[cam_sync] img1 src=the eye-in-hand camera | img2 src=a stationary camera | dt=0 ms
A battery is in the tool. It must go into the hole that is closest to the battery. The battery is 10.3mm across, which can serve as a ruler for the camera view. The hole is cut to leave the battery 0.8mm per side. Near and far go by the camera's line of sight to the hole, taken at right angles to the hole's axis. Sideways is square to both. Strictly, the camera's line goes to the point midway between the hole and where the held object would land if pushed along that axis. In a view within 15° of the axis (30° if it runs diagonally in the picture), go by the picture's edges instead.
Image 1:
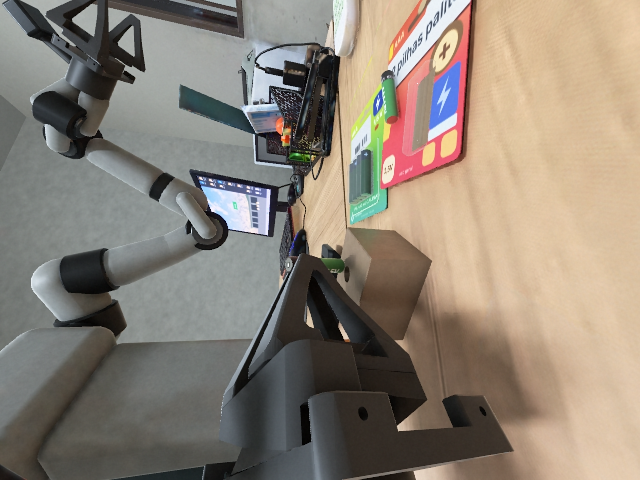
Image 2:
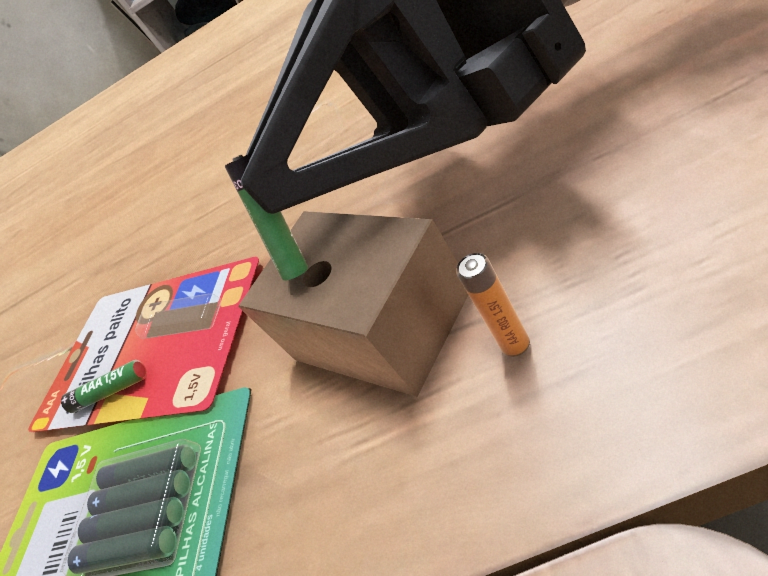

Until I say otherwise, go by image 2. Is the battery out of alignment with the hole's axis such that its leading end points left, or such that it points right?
left

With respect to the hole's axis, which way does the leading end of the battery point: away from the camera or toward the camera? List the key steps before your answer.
If it were straight, the battery would be seen about 54° from end-on
It's seen about 77° from end-on
Its back end leans 77 - 54 = 23° away from the camera, so its leading end points toward the camera
=> toward

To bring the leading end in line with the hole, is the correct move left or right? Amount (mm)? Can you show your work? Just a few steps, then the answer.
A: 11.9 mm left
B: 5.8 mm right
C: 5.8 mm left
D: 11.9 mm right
Leading end at (295, 274), hole at (317, 274)
Gap along the axis ≈ 4.7 mm
Pushed straight in, it lands at (302, 282)
Its miss has a component of 16.2 px left
Scale that way ≈ 2.81 px/mm
Offset = 16.2 / 2.81 = 5.8 mm
=> B

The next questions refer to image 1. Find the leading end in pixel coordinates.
(340, 265)

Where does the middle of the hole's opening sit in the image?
(346, 274)

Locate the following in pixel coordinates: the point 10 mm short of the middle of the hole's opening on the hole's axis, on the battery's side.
(333, 273)

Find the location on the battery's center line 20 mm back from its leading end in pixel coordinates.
(318, 265)

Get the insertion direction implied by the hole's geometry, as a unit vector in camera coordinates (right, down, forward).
[0.97, 0.05, 0.22]

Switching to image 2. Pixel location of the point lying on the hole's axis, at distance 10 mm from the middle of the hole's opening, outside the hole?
(302, 256)

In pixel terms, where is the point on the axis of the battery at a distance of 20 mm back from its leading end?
(270, 223)

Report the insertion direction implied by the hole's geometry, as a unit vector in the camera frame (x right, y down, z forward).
[0.44, 0.60, 0.67]

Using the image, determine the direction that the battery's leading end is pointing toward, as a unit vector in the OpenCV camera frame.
[0.39, 0.87, 0.31]

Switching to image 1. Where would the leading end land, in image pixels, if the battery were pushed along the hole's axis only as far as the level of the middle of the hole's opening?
(346, 266)

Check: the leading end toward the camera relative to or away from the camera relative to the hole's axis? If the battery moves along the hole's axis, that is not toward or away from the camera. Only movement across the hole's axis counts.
away
